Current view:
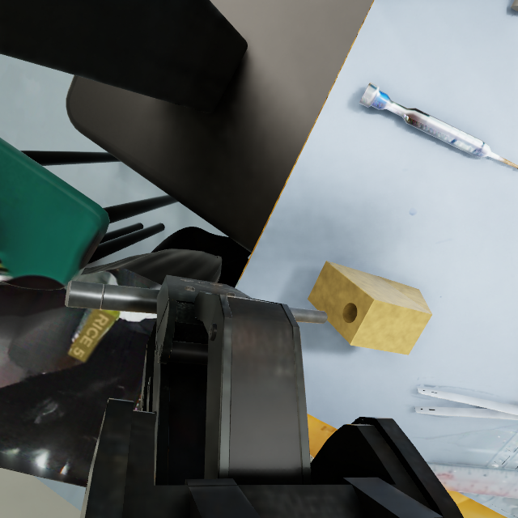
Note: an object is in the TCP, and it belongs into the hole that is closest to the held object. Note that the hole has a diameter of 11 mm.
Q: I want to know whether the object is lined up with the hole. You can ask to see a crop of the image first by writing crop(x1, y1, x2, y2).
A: crop(300, 260, 400, 360)
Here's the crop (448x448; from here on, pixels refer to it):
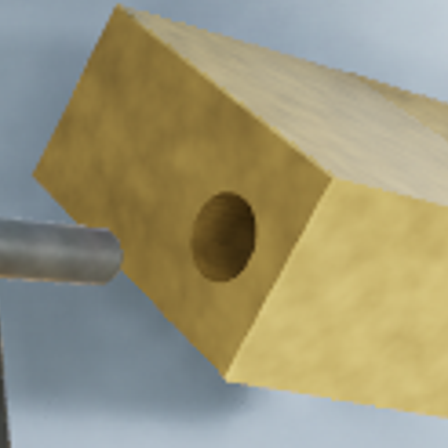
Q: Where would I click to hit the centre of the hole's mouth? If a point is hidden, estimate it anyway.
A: [223, 237]
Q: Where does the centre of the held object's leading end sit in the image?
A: [109, 257]
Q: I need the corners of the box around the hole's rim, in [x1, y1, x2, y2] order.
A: [191, 192, 256, 282]
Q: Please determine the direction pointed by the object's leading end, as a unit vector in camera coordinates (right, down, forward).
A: [0.90, 0.14, 0.41]
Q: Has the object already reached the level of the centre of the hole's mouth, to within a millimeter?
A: No
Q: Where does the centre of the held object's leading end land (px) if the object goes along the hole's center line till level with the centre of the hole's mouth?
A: [220, 280]
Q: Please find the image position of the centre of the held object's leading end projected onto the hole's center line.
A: [112, 212]
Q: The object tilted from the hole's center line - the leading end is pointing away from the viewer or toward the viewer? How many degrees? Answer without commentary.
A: 4° toward
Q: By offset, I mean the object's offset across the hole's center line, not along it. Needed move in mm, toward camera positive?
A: -1.0 mm
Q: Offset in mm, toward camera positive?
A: 1.0 mm
